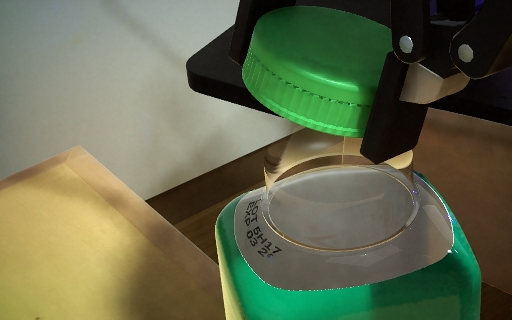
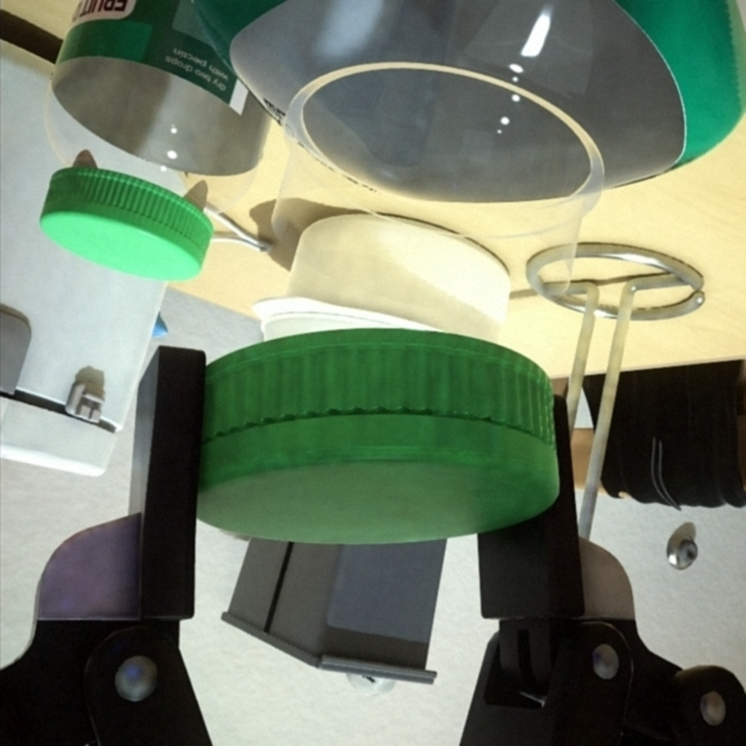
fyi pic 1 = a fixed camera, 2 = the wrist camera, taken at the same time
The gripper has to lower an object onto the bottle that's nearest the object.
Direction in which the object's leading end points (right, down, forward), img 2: [-0.02, -0.92, 0.38]
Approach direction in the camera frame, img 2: [0.23, -0.95, 0.21]
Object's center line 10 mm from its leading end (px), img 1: (336, 64)
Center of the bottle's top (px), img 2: (438, 172)
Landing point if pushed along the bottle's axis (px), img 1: (333, 194)

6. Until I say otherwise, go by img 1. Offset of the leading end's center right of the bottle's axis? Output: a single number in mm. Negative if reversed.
-2.2

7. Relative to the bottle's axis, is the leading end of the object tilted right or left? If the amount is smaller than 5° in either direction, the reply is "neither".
Left
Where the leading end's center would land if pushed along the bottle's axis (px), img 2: (424, 169)
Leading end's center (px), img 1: (328, 90)
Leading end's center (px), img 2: (368, 405)
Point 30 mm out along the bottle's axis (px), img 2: (401, 333)
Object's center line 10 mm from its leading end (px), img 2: (370, 464)
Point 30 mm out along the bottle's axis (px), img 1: (336, 125)

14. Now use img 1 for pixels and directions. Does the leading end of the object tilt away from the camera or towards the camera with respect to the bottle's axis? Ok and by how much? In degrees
Towards, 4°

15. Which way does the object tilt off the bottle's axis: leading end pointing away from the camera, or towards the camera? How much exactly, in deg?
Towards, 4°

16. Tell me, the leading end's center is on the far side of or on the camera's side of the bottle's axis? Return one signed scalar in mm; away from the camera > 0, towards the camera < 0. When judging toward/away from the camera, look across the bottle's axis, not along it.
1.3

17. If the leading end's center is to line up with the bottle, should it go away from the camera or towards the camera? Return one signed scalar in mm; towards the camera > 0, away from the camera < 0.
1.3
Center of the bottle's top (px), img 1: (340, 196)

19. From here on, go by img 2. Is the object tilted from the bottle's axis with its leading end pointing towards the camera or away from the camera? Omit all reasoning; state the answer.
Away

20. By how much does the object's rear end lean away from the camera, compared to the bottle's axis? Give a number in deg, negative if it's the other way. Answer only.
-11
